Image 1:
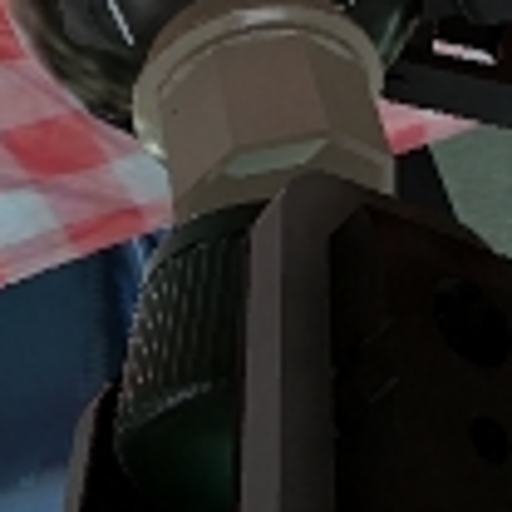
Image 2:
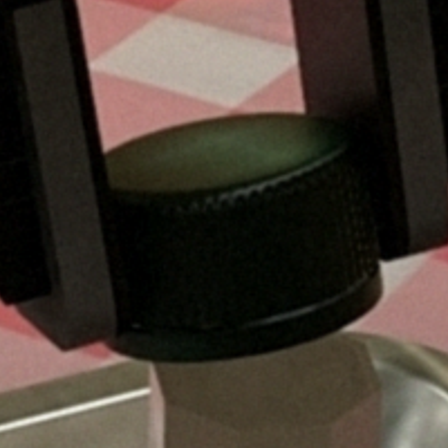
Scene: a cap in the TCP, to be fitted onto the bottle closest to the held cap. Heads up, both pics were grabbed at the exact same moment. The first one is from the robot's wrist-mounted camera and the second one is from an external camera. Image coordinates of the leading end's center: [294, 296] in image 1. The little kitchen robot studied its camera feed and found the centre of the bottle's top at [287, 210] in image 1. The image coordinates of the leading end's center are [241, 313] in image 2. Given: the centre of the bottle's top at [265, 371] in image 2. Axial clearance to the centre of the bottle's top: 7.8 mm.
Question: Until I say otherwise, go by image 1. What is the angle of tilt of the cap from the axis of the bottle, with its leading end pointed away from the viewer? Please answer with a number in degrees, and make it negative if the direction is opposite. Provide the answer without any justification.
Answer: 4

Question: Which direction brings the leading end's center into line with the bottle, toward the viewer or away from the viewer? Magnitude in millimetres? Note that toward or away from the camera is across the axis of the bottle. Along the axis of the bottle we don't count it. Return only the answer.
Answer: Toward, 3.0 mm

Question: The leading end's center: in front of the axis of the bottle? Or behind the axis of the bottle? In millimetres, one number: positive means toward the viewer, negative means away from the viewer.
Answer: -3.0

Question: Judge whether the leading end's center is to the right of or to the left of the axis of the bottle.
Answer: Left

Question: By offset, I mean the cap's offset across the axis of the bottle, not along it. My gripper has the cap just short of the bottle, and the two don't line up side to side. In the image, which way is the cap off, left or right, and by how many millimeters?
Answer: Left, 1.3 mm

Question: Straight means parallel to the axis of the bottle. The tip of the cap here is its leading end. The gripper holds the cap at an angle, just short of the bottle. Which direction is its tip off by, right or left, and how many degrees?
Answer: Right, 15 degrees

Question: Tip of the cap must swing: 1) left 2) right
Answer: 1
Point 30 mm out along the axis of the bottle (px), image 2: [272, 112]
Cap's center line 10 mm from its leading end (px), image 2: [225, 221]
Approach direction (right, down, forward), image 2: [-0.02, 0.86, 0.51]
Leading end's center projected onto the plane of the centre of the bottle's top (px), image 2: [239, 380]
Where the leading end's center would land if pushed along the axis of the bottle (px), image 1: [278, 230]
